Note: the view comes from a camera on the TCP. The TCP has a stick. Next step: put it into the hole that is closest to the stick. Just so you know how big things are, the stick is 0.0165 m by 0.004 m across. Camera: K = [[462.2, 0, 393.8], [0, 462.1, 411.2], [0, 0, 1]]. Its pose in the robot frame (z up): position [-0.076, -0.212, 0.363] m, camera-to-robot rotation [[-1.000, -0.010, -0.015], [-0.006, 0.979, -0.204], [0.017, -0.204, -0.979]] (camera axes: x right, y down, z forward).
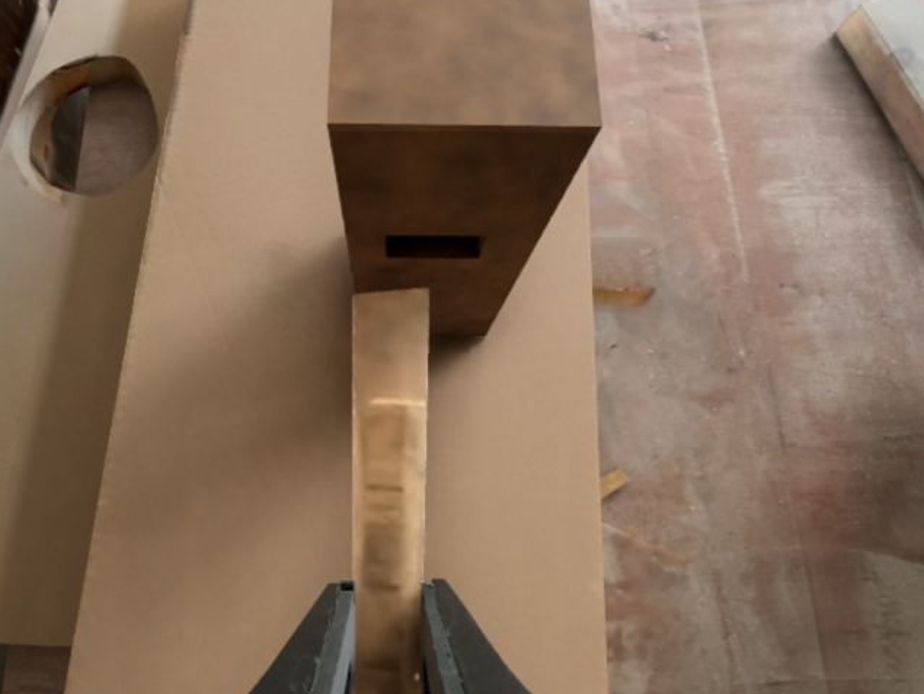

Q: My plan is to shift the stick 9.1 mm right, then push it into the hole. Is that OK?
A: No. Swing the stick's tail end 6 deg towards the camera, pivoting on its leading end. Then make that move, and push it straight in.
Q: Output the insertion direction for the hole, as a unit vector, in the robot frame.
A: [0.00, -1.00, 0.00]
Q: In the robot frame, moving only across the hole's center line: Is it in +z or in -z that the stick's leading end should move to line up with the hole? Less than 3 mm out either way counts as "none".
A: none
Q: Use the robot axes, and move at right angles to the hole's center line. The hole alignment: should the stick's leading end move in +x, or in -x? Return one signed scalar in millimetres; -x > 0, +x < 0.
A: +9.0
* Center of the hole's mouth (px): (434, 247)
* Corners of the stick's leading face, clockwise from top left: (354, 286), (429, 286), (428, 293), (356, 293)
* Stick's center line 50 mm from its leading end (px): (393, 523)
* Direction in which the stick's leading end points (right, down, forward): [-0.01, -1.00, 0.10]
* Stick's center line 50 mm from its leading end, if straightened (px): (390, 526)
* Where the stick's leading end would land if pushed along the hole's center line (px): (392, 251)
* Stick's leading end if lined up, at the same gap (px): (434, 287)
